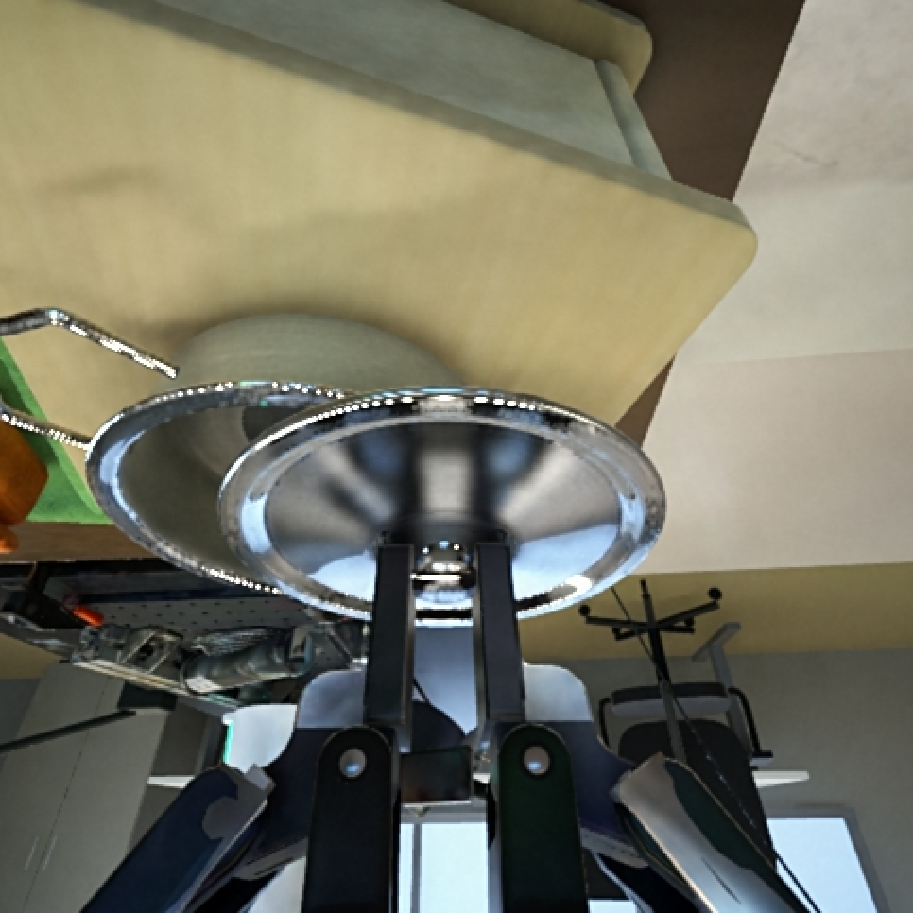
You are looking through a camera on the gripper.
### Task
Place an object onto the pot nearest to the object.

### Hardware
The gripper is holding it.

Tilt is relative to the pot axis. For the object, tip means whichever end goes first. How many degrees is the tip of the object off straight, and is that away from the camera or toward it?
2°, away from the camera
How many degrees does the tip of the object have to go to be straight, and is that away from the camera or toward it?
2°, toward the camera
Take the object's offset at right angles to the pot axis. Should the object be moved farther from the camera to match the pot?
Yes
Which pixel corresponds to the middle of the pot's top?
(318, 530)
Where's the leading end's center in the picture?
(444, 538)
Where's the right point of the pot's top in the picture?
(513, 546)
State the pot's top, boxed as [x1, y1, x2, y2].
[82, 384, 520, 603]
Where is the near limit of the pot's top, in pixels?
(302, 387)
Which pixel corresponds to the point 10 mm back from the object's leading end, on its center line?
(444, 577)
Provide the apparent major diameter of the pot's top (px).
441 px
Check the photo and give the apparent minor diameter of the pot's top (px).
211 px
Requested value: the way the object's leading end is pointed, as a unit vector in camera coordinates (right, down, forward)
[-0.02, -0.81, 0.59]
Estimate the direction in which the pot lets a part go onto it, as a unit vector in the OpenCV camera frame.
[0.00, -0.83, 0.56]
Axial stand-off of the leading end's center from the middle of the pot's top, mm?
4.7 mm
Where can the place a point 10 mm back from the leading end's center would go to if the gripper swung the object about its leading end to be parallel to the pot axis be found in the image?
(443, 578)
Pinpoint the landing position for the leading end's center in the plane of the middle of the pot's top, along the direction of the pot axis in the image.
(444, 521)
